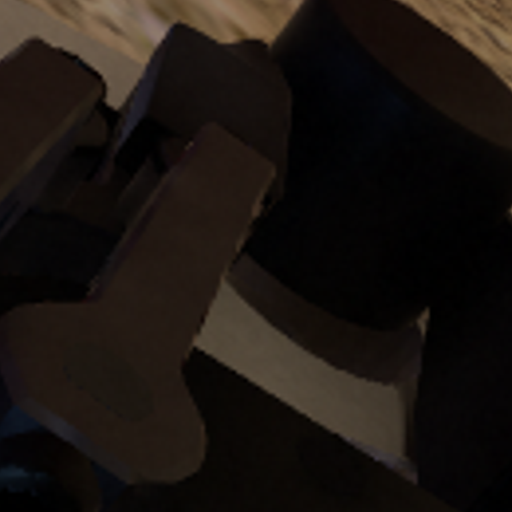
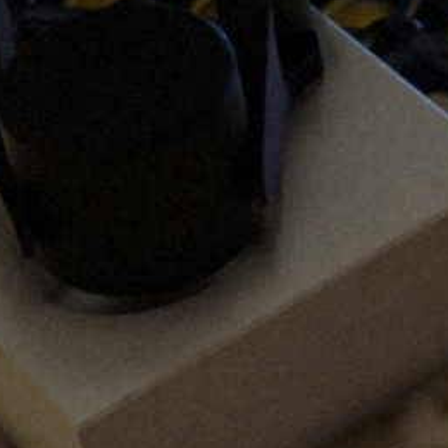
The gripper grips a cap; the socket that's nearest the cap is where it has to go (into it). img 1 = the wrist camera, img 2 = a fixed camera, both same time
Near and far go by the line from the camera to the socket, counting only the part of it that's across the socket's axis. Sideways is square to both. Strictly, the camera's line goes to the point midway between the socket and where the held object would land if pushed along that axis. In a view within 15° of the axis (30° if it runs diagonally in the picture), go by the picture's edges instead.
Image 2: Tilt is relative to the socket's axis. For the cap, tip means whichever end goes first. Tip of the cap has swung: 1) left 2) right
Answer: 1

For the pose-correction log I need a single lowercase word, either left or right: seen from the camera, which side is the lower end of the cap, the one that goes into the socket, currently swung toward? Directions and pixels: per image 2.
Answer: left

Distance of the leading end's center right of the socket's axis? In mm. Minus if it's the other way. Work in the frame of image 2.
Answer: 0.9

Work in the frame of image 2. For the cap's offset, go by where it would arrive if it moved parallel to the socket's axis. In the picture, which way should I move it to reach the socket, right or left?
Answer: left

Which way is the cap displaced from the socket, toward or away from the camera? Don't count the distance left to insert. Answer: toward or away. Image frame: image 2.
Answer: toward

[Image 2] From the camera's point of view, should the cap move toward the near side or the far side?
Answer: Toward the far side.
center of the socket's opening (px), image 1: [301, 260]
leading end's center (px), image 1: [307, 231]
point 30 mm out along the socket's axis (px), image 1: [482, 61]
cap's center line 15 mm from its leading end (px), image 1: [387, 129]
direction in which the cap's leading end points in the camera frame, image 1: [-0.56, 0.74, 0.37]
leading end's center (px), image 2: [147, 216]
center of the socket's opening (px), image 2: [142, 222]
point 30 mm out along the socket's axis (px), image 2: [83, 44]
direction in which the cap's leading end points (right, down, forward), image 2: [0.17, 0.74, 0.65]
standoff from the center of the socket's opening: 2.3 mm
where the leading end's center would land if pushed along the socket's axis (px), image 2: [152, 230]
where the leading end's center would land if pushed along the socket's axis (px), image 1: [294, 246]
